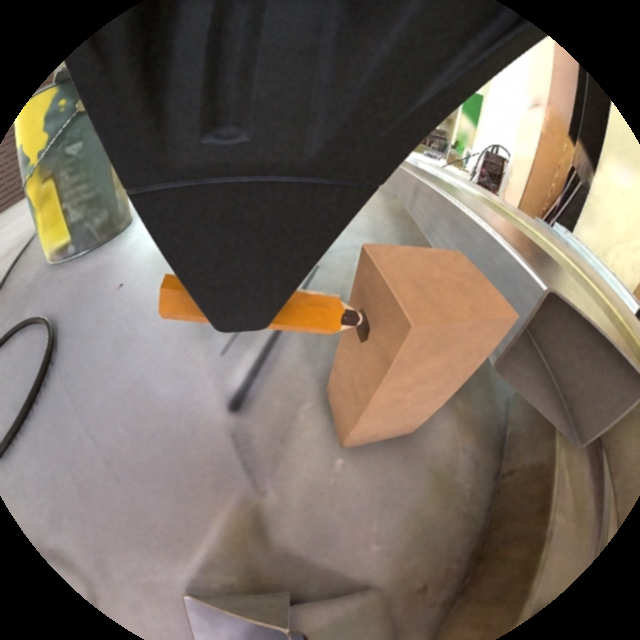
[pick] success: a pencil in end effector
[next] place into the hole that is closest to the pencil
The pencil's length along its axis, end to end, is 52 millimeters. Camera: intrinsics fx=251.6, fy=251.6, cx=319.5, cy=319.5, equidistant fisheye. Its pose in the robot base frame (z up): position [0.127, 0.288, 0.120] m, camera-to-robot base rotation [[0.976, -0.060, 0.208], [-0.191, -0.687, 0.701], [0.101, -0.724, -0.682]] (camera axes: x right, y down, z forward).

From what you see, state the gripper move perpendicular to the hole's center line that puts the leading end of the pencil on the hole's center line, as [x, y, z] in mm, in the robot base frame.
[0.0, 5.1, -7.6]
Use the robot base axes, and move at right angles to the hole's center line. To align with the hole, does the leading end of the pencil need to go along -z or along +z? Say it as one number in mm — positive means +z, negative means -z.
-7.6
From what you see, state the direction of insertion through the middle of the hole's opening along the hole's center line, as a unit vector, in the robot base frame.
[1.00, 0.00, 0.00]
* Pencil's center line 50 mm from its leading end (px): (171, 297)
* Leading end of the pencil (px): (366, 319)
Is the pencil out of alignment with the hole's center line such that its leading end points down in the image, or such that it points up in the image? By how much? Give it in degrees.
Down, 8 deg
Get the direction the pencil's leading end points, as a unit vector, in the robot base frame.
[0.96, 0.05, -0.26]
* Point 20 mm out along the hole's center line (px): (298, 330)
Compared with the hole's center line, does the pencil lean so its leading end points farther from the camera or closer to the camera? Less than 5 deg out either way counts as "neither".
Farther
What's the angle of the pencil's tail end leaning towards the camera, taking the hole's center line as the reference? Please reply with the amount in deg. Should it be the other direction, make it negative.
+13
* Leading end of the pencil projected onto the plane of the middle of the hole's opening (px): (373, 319)
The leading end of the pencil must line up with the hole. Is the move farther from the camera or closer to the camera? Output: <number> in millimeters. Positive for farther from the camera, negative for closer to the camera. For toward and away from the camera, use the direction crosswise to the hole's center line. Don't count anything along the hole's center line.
+9.0
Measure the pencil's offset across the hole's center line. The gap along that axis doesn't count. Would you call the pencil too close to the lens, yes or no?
Yes
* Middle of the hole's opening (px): (362, 325)
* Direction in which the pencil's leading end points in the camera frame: [0.90, 0.10, 0.42]
